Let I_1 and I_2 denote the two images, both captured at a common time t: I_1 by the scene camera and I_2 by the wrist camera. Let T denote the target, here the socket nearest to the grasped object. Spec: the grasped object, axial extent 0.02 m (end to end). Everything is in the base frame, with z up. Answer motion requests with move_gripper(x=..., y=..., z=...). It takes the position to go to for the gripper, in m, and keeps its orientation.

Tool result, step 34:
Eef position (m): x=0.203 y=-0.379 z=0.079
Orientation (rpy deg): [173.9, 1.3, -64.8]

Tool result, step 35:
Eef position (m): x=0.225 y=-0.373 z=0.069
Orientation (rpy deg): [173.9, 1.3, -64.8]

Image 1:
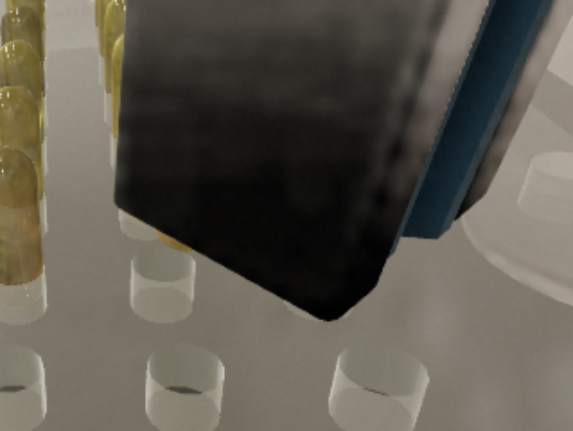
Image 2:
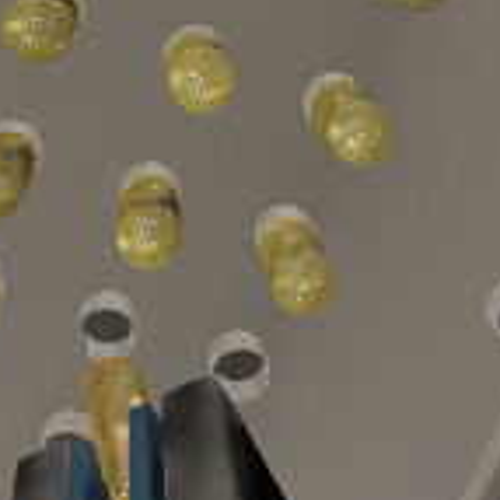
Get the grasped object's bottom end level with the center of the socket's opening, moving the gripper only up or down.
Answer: move_gripper(x=0.225, y=-0.373, z=0.065)

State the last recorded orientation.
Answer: [173.9, 1.3, -64.8]

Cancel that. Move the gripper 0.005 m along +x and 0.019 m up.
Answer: move_gripper(x=0.230, y=-0.373, z=0.088)

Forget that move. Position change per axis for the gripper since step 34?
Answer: x=0.022 y=0.006 z=-0.010
